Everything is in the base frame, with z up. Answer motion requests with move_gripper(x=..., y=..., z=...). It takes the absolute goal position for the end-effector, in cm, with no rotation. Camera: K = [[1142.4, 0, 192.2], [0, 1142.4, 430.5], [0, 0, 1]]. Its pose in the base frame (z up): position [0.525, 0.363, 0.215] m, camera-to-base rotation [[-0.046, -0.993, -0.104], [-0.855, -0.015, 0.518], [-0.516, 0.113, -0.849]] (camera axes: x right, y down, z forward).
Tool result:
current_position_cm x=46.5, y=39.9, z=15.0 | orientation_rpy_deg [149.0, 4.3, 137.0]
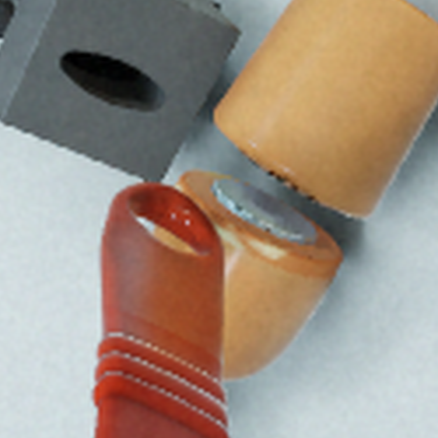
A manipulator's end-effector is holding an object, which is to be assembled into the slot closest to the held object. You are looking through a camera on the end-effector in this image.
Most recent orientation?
[149.0, 4.3, 137.0]
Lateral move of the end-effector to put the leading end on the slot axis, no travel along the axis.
move_gripper(x=47.4, y=39.6, z=15.5)
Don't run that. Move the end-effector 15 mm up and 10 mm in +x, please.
move_gripper(x=47.5, y=39.9, z=16.5)
